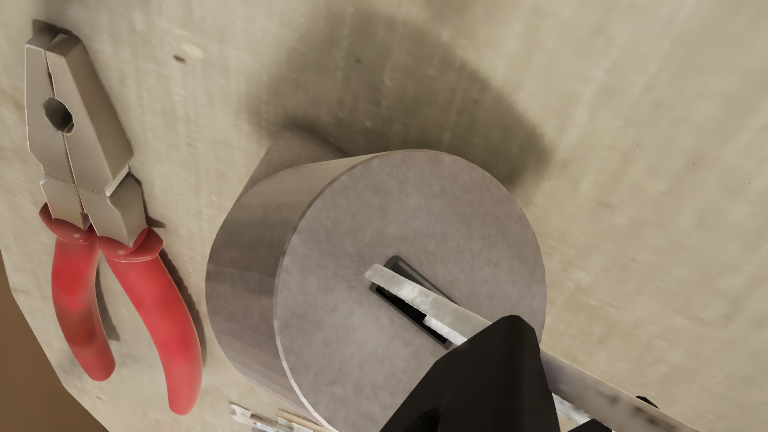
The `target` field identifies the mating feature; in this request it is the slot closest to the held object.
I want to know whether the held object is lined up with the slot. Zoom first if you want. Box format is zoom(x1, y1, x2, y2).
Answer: zoom(250, 0, 670, 420)
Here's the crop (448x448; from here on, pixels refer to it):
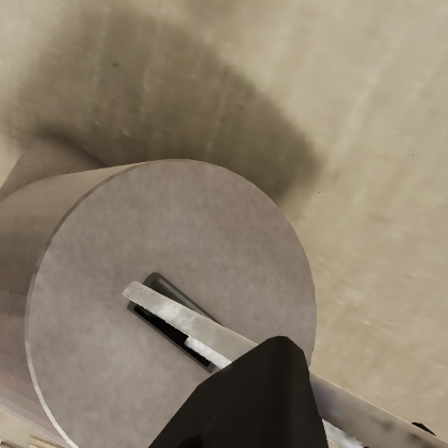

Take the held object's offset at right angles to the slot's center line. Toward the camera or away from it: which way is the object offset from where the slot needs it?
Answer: Toward
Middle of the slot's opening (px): (182, 321)
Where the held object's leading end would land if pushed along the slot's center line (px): (134, 307)

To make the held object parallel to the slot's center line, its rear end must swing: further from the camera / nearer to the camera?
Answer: Further
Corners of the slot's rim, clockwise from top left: (156, 274), (229, 333), (207, 367), (133, 309)

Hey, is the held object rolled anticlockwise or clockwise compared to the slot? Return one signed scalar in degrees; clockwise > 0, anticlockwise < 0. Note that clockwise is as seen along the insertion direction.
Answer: +1
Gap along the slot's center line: 12 mm

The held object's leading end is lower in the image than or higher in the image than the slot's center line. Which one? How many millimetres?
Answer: Higher, 1 mm
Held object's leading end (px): (159, 312)
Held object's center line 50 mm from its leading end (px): (244, 362)
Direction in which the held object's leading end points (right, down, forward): [-0.22, -0.06, 0.97]

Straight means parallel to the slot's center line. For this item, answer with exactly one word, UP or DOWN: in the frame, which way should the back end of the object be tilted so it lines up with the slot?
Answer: UP

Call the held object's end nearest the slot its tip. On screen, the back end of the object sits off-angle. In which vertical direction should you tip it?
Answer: Up
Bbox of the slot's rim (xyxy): [133, 274, 229, 367]
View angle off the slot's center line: 27°
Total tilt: 12°
